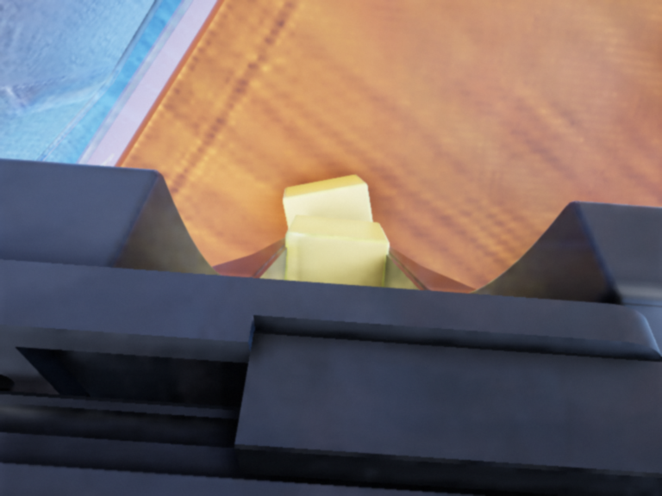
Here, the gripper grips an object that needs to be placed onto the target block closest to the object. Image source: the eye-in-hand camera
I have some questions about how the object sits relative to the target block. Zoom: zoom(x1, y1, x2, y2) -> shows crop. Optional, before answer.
zoom(210, 170, 460, 420)
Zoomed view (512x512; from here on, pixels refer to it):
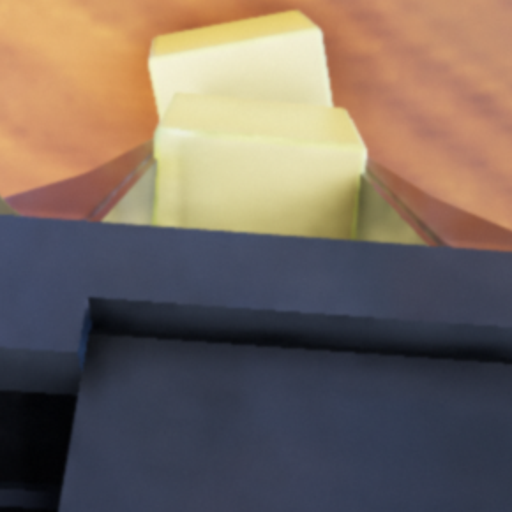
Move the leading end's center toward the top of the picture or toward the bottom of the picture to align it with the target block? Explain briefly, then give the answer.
Leading end at (252, 189), target block at (249, 124)
Gap along the axis ≈ 6.4 mm
Pushed straight on, it lands at (249, 178)
Its miss has a component of 53.9 px toward the bottom of the picture
Scale that way ≈ 5.65 px/mm
Offset = 53.9 / 5.65 = 9.5 mm
So: up
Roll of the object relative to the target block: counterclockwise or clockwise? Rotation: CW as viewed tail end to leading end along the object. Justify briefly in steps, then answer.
Across its leading end, its midline runs from (166, 182) to (338, 196)
Matched to the target block, that would run from (167, 203) to (337, 174)
So it's rolled about 15° clockwise
So: clockwise
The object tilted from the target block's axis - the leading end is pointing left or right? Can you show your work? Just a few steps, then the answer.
Leading end at (252, 189)
20 mm back along its center line: (252, 224)
If it were straight, that would be at (262, 226)
The difference has a component of 10.0 px left
At about 6.79 px/mm, that's 10.0 / 6.79 = 1.5 mm
Its tail end leans asin(1.5 / 20) = 4° that way, so its leading end points right
So: right
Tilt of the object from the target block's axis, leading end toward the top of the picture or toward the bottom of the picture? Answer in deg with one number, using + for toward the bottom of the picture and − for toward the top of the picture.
1
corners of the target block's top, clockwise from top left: (145, 58), (321, 25), (347, 188), (179, 220)
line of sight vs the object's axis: 15°
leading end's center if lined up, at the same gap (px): (251, 133)
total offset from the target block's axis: 9.6 mm
